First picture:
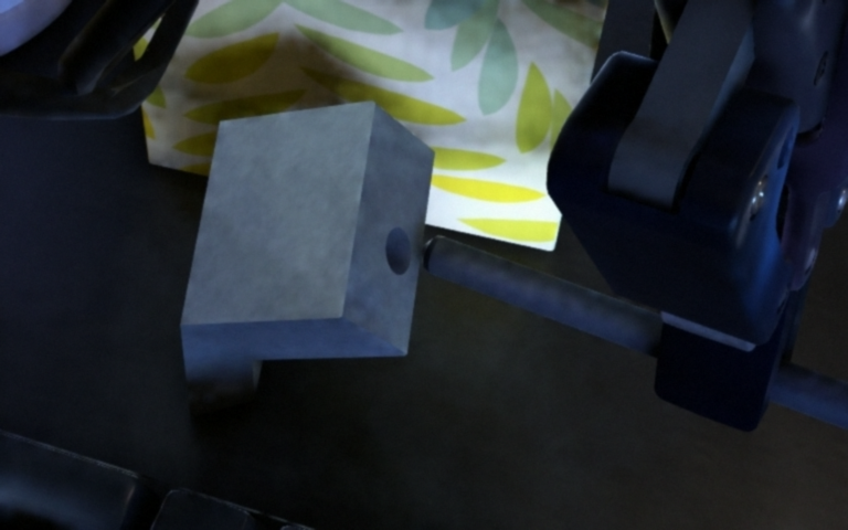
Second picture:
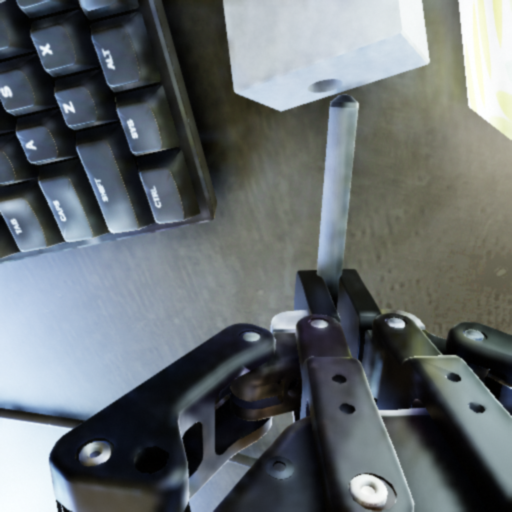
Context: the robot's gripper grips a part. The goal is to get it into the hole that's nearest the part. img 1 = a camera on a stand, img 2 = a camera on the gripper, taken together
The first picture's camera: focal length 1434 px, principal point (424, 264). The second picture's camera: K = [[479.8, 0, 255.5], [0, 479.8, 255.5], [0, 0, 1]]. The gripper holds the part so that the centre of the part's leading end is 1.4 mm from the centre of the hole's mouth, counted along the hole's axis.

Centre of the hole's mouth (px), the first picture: (398, 251)
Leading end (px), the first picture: (423, 250)
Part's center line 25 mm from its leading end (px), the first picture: (527, 288)
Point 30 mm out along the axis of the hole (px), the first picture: (525, 242)
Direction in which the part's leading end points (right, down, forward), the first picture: [-0.86, -0.32, 0.40]
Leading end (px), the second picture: (345, 94)
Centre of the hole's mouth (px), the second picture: (325, 86)
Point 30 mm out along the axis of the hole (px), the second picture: (337, 189)
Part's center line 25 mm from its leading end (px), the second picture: (337, 177)
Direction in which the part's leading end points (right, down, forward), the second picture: [0.03, -0.94, -0.34]
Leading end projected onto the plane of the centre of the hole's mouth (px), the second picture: (344, 89)
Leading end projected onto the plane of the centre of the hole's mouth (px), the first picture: (418, 250)

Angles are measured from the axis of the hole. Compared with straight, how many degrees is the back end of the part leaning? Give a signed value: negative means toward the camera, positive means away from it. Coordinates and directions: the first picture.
+5.2°

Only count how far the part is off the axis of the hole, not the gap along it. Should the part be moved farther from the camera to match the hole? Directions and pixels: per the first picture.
No

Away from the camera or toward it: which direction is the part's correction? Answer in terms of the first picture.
Toward the camera.

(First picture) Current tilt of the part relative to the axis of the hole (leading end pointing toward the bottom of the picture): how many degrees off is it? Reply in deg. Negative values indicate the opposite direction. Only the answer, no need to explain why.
-22.1

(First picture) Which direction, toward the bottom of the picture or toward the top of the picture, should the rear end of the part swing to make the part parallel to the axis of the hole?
Up

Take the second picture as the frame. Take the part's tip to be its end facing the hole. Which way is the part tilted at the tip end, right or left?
Right
